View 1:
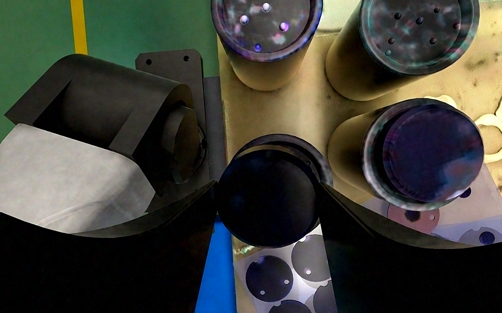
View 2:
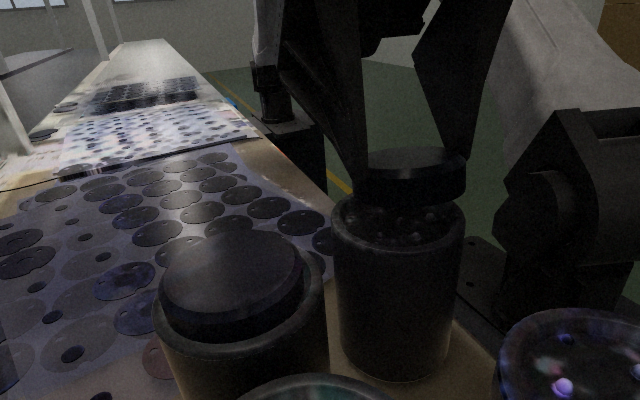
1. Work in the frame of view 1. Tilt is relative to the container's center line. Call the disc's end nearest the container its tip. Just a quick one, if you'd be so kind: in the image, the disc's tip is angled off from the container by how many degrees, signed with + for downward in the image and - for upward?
-10°
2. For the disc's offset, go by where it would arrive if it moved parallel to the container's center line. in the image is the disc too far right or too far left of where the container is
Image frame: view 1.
too far left
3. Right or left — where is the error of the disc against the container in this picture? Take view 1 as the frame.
Left
